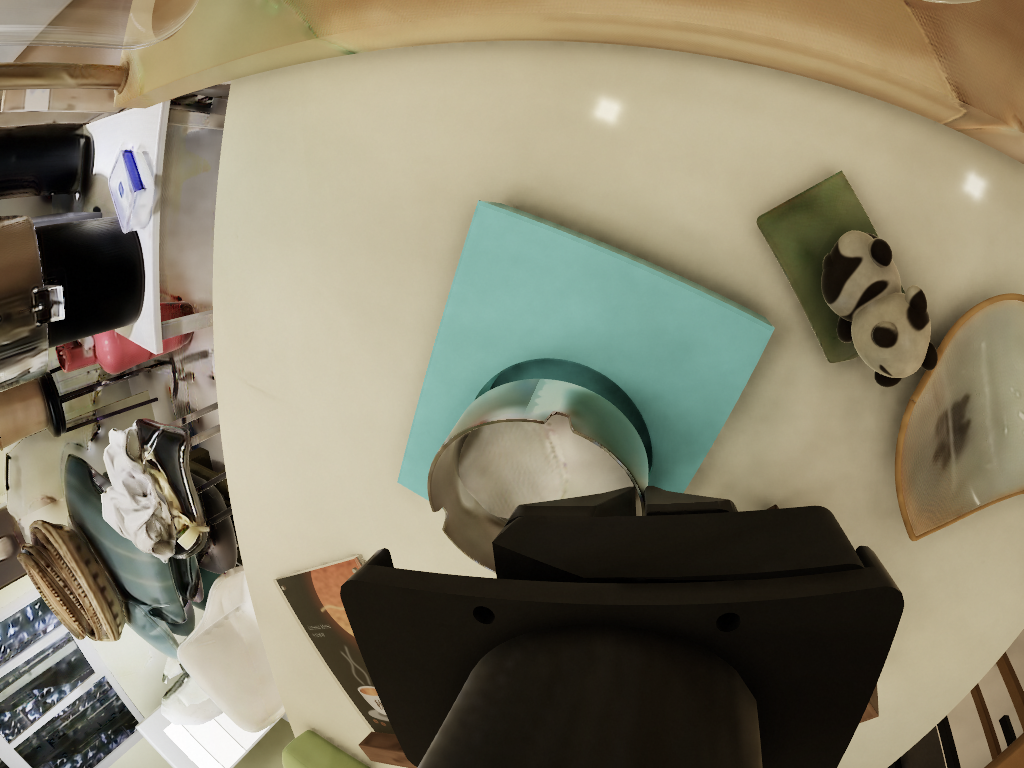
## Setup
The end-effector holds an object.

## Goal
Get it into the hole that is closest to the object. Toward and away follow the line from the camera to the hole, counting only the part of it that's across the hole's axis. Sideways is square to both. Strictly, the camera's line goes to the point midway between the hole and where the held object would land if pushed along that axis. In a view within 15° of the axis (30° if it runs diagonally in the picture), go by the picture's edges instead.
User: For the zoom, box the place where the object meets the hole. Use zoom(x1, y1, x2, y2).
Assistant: zoom(400, 200, 770, 570)
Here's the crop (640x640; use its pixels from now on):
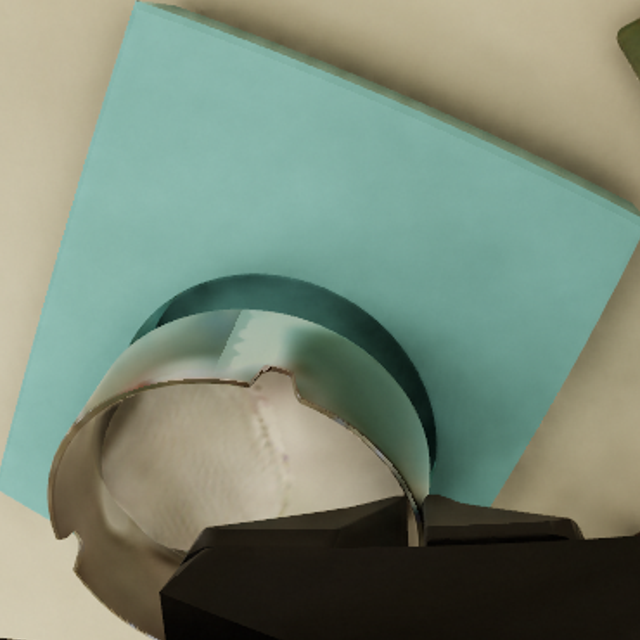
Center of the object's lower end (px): [256, 459]
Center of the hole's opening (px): [266, 439]
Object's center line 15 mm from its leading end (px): [243, 499]
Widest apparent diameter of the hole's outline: 335 px
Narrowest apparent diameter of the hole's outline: 291 px
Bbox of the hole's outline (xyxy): [113, 274, 436, 580]
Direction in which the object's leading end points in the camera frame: [0.25, -0.45, 0.86]
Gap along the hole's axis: 10.2 mm
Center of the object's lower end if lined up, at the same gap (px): [254, 457]
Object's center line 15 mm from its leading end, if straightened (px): [236, 489]
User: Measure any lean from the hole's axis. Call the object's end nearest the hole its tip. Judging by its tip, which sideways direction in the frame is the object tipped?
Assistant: Left
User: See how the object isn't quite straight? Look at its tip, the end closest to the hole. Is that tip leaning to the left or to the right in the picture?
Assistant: Left
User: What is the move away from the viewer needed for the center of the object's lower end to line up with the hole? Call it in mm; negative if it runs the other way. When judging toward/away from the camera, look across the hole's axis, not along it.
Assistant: -0.4
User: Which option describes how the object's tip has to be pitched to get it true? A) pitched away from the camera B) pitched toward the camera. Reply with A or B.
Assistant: A
